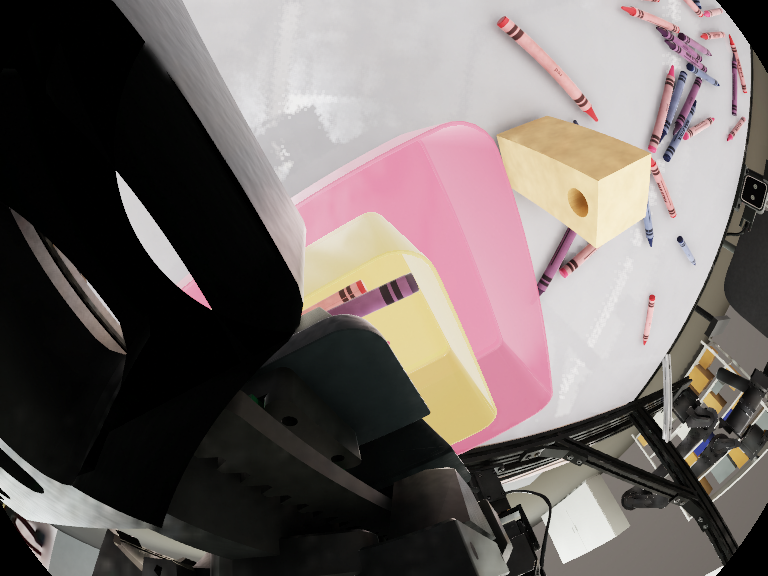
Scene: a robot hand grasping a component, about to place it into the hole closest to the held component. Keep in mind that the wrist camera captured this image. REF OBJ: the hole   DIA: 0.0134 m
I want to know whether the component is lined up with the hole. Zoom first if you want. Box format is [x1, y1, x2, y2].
[350, 70, 670, 390]
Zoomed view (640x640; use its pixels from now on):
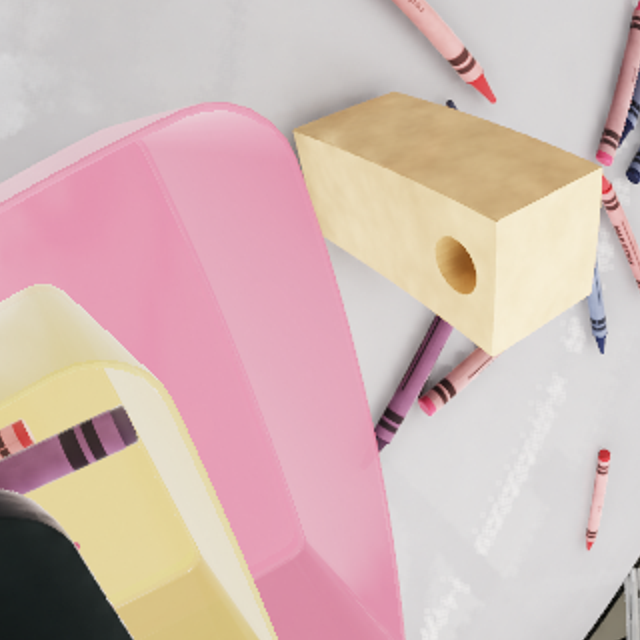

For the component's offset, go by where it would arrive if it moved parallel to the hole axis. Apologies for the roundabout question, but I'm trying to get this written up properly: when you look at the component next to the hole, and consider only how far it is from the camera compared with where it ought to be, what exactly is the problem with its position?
It's too far from the camera

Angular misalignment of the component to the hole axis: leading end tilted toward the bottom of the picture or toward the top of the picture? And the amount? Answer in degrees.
Down, 2 deg

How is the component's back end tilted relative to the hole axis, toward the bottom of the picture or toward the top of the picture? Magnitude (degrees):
Up, 2 deg

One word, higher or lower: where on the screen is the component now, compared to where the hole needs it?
higher

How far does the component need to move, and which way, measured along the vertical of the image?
2.1 mm toward the bottom

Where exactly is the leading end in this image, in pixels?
(131, 422)

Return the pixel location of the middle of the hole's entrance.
(455, 265)

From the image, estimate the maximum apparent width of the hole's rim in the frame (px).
63 px

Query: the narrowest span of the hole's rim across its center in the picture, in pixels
34 px

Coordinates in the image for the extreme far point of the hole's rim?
(440, 273)

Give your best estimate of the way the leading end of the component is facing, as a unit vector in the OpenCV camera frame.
[0.90, -0.42, -0.11]

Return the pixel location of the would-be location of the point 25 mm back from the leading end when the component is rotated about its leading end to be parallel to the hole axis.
(18, 479)

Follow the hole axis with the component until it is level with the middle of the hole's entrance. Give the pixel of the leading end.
(442, 261)

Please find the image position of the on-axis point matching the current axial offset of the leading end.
(137, 431)
